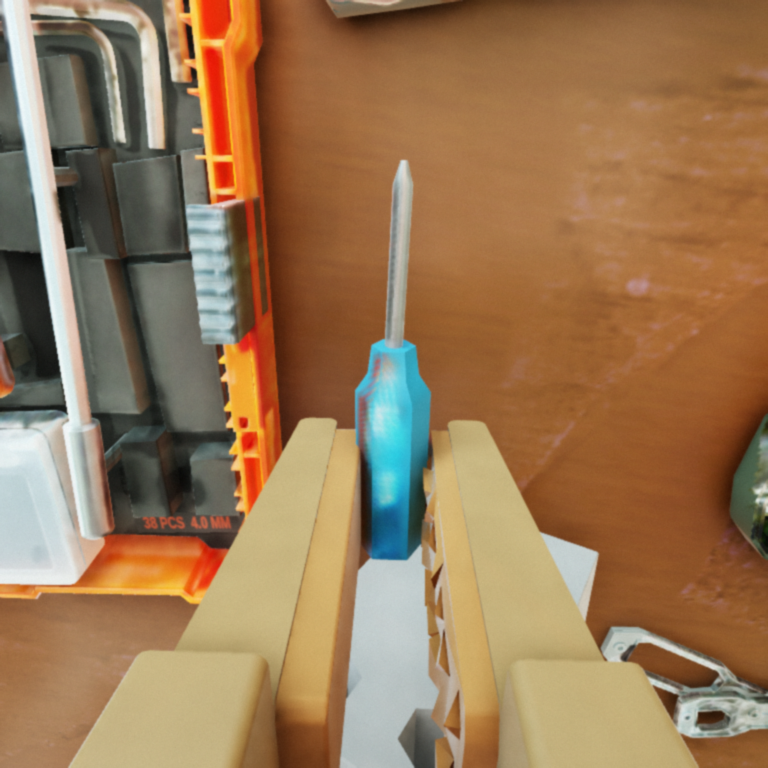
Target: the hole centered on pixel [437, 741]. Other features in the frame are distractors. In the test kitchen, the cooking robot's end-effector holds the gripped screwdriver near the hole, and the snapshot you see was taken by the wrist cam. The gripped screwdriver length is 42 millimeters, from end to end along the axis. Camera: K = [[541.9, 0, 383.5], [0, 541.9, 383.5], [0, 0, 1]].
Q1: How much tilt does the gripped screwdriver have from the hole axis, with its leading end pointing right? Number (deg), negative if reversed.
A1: 0
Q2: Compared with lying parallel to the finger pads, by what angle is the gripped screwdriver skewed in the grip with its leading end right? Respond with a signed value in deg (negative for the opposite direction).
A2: 0
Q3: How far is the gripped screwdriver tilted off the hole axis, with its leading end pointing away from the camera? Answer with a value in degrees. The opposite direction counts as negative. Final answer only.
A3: +1
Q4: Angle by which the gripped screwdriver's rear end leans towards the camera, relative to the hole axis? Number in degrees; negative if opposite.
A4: +1
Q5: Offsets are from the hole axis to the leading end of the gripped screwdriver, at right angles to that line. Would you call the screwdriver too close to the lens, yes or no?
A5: Yes
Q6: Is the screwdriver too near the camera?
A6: Yes
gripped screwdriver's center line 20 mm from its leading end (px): (392, 390)
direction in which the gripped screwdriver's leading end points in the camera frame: [-0.01, 0.92, 0.40]
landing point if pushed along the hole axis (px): (386, 767)
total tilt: 1°
